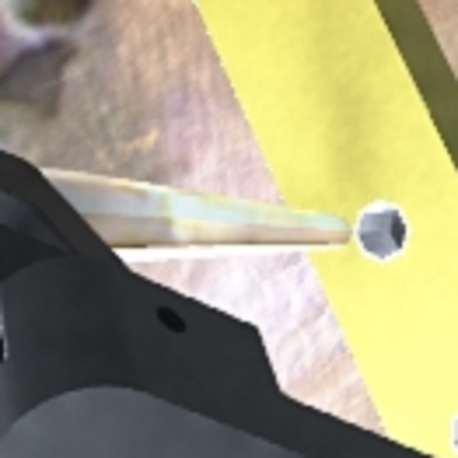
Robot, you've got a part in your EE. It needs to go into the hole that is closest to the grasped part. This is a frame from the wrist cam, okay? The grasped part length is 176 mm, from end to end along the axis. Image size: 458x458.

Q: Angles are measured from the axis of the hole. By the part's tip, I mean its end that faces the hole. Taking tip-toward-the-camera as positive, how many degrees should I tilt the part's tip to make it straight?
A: -6 degrees
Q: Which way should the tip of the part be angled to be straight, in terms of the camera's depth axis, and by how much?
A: Away from the camera, 6°
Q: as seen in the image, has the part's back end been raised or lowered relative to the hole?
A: it's been raised.
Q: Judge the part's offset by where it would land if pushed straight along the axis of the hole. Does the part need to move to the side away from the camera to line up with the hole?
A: No
